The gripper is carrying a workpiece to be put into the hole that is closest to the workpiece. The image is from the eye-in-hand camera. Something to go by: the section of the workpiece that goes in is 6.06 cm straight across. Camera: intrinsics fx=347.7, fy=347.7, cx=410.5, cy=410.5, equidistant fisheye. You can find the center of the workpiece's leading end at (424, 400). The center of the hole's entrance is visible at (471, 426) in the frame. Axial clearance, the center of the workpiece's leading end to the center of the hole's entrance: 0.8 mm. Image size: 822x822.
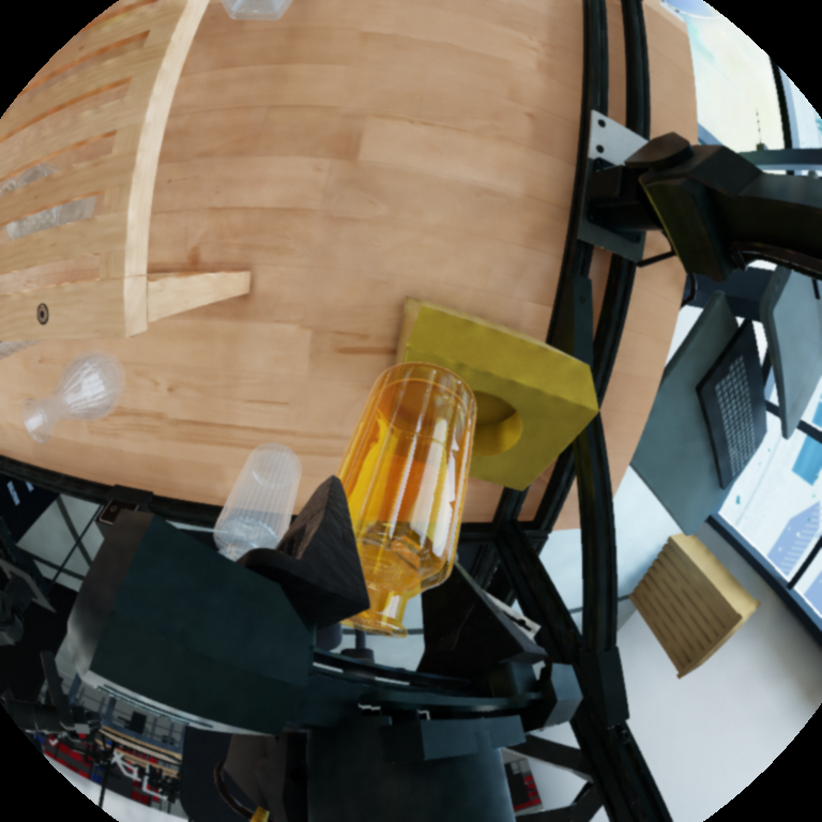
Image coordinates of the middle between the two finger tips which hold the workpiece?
(387, 515)
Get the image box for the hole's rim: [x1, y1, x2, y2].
[421, 390, 522, 456]
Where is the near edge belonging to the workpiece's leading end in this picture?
(428, 361)
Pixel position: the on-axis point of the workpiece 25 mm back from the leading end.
(415, 433)
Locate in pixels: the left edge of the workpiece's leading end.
(375, 390)
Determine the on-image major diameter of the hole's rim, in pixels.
101
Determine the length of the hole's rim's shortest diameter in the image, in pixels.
66
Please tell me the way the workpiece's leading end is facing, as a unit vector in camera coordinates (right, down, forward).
[0.22, -0.73, 0.65]
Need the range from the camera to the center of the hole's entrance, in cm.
21.1 cm
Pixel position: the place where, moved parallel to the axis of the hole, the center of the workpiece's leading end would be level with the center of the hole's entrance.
(424, 399)
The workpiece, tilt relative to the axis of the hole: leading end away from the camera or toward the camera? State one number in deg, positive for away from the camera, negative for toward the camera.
1
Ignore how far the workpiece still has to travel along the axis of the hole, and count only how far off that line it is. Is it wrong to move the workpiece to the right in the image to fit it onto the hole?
No
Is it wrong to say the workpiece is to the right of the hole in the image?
Yes
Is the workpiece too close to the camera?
Yes.
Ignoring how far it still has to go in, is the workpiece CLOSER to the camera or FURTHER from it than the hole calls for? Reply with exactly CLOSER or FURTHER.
CLOSER
